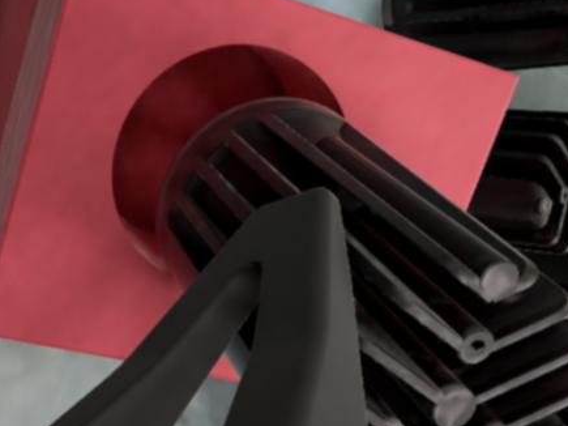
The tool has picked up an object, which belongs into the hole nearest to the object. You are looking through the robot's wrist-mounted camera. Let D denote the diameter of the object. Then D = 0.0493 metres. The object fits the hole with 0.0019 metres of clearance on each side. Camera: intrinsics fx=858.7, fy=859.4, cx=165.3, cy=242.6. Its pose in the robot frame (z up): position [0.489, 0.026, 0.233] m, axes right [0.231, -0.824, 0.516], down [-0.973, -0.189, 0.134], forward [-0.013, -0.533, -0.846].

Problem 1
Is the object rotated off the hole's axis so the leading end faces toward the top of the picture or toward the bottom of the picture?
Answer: up

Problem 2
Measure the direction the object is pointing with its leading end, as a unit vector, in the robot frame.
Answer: [0.32, -0.21, -0.92]

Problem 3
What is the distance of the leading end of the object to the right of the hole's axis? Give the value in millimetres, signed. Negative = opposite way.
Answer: +6.3

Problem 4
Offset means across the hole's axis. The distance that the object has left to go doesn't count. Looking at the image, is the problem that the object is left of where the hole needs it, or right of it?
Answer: It's right of it.

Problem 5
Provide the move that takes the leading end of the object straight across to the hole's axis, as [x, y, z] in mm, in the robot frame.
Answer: [5.5, 8.4, -0.9]

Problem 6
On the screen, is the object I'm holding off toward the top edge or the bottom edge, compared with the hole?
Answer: bottom

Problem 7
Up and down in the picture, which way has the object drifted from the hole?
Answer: Down

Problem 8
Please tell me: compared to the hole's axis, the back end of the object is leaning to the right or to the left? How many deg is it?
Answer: 0 degrees

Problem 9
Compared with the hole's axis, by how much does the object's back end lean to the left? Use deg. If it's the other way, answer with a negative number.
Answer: 0

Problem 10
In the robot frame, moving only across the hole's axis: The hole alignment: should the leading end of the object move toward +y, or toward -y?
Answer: +y
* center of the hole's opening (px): [235, 171]
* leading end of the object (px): [267, 210]
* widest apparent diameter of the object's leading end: 233 px
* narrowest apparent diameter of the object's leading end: 202 px
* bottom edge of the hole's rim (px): [232, 288]
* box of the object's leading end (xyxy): [154, 96, 374, 313]
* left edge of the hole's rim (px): [111, 178]
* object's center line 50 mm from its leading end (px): [371, 321]
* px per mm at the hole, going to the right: 4.5
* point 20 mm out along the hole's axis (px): [266, 196]
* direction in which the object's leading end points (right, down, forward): [-0.23, -0.39, 0.89]
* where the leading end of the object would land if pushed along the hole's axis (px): [262, 205]
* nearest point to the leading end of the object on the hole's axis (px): [240, 176]
